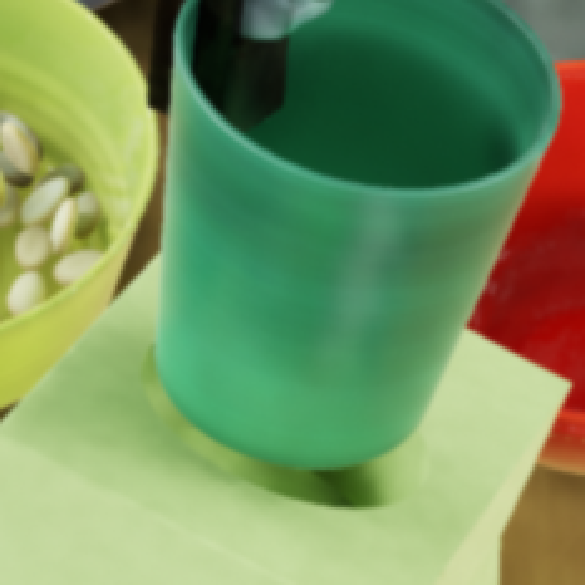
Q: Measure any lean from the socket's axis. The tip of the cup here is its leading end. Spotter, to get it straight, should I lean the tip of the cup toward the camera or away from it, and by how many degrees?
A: Toward the camera, 14°
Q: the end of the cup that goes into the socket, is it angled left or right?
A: right
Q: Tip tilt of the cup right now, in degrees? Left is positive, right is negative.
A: -7°
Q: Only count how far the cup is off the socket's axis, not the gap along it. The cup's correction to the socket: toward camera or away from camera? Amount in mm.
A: Away from camera, 7.7 mm.
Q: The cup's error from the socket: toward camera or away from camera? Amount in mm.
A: Toward camera, 7.7 mm.
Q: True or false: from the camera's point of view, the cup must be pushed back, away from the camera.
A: True
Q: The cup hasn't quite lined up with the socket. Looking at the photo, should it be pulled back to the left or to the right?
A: It should be pulled back to the right.
